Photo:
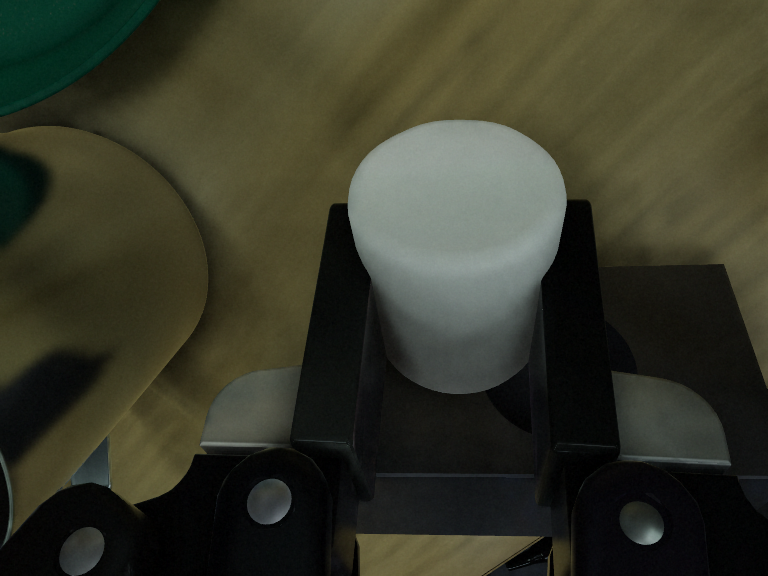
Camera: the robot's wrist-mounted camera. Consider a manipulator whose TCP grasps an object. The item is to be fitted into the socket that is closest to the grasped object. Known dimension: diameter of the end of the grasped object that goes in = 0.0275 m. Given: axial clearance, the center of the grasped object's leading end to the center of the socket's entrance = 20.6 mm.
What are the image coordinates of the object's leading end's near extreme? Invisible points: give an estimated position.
(441, 396)
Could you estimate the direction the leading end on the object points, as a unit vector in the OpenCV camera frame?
[0.10, 0.61, 0.78]
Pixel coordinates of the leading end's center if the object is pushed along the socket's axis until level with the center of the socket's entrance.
(456, 383)
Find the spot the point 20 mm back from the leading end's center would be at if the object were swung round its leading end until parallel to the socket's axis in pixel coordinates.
(459, 251)
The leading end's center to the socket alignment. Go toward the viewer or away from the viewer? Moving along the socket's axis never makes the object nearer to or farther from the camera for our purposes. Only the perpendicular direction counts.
Away
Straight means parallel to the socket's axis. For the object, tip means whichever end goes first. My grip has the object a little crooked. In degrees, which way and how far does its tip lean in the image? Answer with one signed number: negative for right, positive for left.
-1.9°
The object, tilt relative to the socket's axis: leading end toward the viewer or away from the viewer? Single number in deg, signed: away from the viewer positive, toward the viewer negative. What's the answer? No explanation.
-2.3
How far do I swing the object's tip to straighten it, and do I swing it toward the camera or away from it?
2.3°, away from the camera
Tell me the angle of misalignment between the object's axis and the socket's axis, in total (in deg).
3.0
